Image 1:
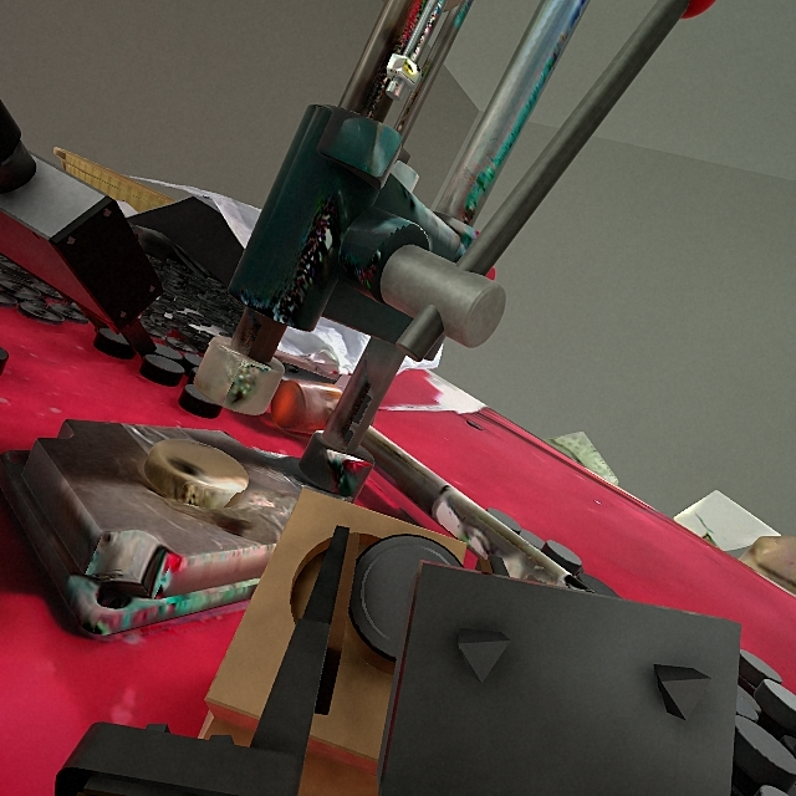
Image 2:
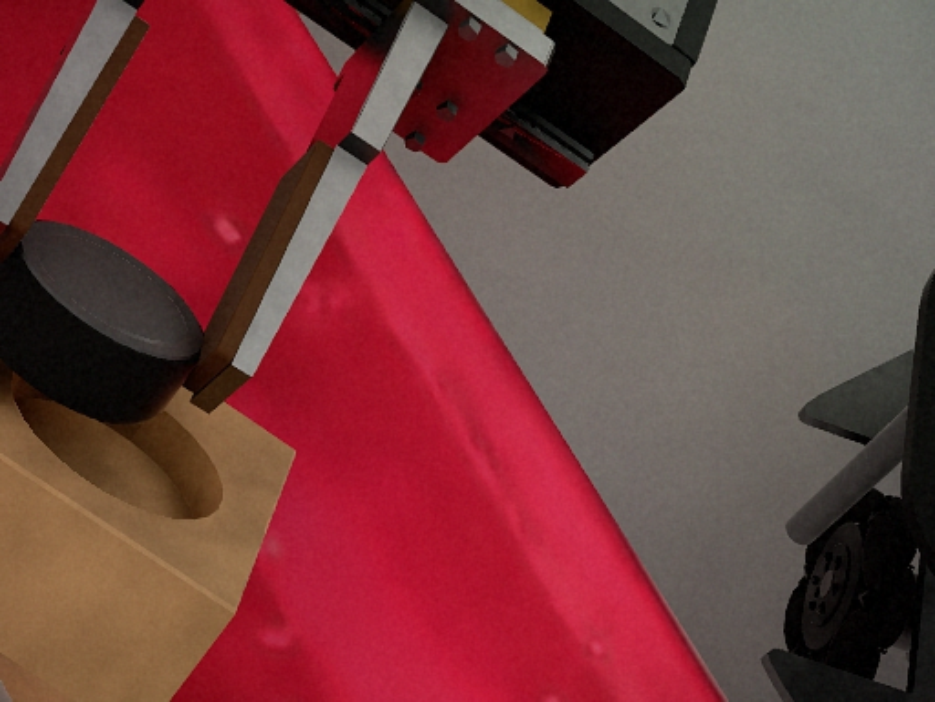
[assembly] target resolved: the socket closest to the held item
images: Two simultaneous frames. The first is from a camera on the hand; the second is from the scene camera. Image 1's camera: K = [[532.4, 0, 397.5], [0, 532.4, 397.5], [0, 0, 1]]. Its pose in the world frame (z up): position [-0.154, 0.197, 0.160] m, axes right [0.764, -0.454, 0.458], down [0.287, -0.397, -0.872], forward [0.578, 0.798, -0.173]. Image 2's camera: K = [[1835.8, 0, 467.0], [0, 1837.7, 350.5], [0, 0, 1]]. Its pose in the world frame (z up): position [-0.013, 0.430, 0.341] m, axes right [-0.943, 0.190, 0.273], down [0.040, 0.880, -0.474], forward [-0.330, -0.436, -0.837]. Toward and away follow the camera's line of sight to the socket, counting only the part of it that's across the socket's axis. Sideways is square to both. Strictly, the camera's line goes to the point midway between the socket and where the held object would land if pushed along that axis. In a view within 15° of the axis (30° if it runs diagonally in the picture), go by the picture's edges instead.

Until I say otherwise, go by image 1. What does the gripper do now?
Shift the held item 14.3 mm to the left. Then push it straight in.

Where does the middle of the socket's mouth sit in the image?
(356, 593)

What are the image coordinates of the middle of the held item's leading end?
(402, 611)

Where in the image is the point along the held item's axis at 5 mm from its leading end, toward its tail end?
(405, 605)

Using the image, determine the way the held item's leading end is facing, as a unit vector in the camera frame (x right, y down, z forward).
[-0.16, 0.64, 0.75]

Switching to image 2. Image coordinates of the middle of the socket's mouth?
(119, 436)

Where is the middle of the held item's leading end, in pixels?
(66, 355)

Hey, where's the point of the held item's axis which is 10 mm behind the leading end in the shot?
(100, 307)

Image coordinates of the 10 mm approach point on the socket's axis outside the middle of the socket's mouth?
(153, 388)

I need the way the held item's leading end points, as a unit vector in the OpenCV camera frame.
[-0.59, 0.75, 0.29]

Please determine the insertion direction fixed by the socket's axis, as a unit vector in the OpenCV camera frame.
[-0.58, 0.76, 0.28]

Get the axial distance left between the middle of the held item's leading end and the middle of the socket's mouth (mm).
5.5 mm

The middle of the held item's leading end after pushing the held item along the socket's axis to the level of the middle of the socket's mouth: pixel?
(48, 381)

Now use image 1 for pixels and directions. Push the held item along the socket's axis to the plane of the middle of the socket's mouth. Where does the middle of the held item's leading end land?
(399, 617)
